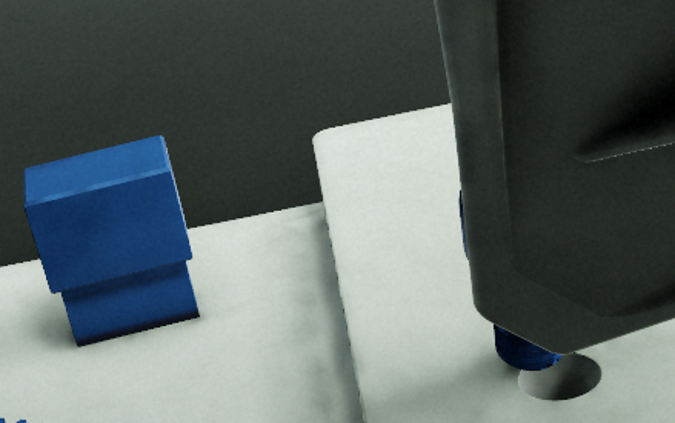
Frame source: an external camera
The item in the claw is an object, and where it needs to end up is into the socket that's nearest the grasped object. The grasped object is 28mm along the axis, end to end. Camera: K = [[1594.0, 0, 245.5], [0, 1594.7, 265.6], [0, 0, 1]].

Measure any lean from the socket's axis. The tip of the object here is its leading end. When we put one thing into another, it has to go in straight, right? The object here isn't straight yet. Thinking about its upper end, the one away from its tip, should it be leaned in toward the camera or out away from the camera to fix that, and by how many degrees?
Out away from the camera, 24 degrees.
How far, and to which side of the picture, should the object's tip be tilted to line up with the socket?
3° to the right
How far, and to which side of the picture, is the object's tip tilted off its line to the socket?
3° to the left
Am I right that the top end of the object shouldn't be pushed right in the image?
Yes
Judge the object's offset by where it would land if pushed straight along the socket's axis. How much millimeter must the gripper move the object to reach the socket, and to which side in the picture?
3 mm to the right
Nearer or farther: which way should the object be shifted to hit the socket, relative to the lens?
Nearer
